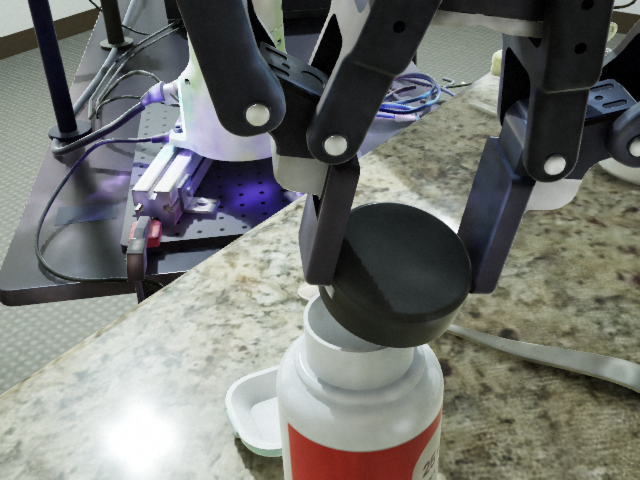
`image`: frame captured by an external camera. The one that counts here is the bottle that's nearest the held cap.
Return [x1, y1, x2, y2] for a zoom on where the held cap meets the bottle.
[280, 100, 580, 400]
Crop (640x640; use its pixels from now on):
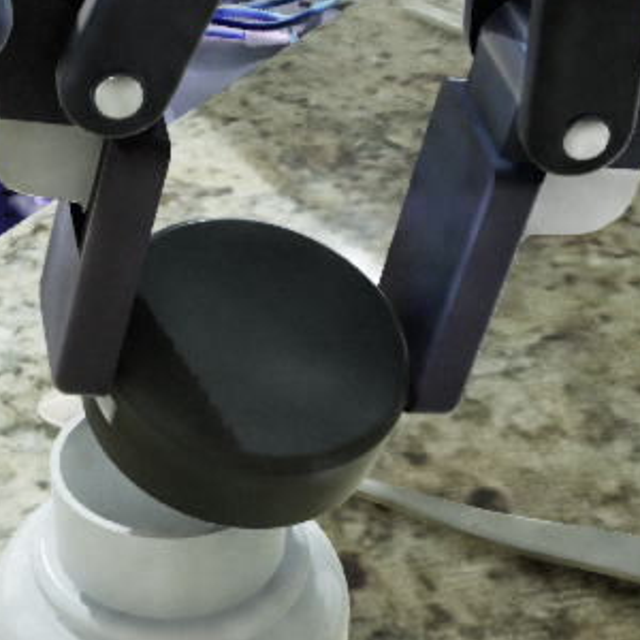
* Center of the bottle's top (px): (167, 458)
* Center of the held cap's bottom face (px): (230, 399)
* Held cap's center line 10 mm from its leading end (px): (249, 352)
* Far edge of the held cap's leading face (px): (237, 285)
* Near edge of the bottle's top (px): (165, 540)
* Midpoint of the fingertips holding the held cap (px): (239, 361)
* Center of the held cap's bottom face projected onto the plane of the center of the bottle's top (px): (229, 454)
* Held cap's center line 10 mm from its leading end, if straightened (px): (231, 335)

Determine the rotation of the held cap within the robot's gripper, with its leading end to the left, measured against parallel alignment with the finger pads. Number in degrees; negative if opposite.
0

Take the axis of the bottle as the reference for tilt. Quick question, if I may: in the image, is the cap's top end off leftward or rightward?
It is off 13° rightward.

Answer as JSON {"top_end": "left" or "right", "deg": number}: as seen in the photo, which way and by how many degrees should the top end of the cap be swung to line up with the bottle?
{"top_end": "left", "deg": 13}

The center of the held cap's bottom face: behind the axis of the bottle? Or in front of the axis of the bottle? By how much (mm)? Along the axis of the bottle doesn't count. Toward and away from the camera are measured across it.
Behind, 1.0 mm

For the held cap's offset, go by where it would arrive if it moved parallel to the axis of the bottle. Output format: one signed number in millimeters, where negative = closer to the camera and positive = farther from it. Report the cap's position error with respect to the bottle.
1.0

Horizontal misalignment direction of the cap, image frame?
right

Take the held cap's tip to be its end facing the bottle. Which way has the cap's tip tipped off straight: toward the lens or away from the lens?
Away from the lens, by 16°.
